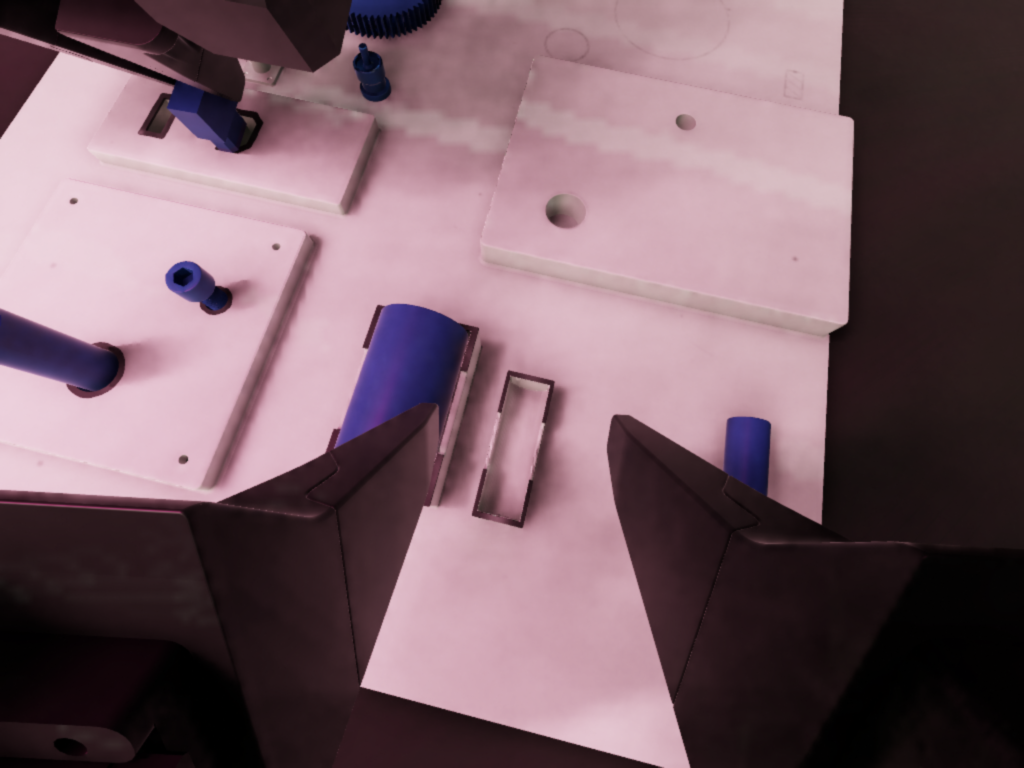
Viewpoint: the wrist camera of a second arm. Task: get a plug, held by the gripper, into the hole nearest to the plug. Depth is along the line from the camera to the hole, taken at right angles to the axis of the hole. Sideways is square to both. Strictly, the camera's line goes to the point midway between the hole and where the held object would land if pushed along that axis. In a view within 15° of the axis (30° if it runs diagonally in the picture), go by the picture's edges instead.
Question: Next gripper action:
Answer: Swing the plug's top 6 degrees right and 4 degrees to the far side, pivoting on its bottom. Move the plug 3.4 mm right and 2.8 mm to the far side. Then push it straight in.
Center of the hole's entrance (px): (241, 131)
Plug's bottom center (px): (234, 135)
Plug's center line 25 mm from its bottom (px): (192, 89)
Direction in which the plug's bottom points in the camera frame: [0.02, 0.15, 0.99]
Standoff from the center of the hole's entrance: 2.1 mm
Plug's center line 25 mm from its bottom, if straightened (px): (196, 83)
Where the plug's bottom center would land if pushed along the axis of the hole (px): (237, 139)
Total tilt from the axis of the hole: 8 degrees
